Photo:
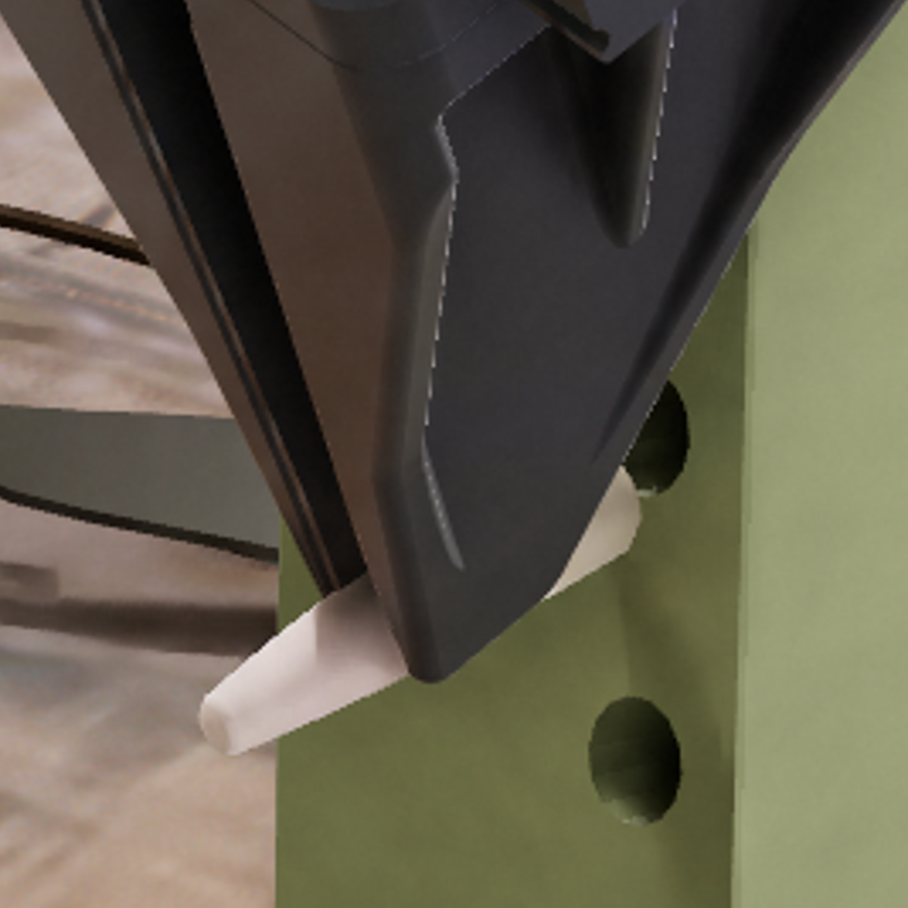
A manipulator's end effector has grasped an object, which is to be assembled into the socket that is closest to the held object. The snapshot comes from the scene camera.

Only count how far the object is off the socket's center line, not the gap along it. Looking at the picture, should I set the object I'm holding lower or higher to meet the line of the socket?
higher
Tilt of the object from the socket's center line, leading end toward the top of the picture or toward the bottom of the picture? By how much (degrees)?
18° up
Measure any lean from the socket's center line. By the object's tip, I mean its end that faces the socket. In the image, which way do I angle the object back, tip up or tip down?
Tip down
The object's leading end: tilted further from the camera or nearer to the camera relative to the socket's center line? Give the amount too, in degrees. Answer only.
15° nearer
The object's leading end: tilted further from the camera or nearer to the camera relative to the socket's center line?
Nearer
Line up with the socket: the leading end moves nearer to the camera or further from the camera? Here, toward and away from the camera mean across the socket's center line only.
Nearer
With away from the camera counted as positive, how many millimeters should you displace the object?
-2.1 mm
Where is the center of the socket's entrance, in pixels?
[642, 431]
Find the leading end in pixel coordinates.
[616, 488]
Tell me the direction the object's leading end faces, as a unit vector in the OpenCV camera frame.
[0.74, -0.45, 0.50]
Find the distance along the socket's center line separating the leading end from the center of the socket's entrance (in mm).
1.4
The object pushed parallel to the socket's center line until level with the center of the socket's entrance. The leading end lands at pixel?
[631, 485]
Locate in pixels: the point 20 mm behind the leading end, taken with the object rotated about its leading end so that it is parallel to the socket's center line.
[399, 528]
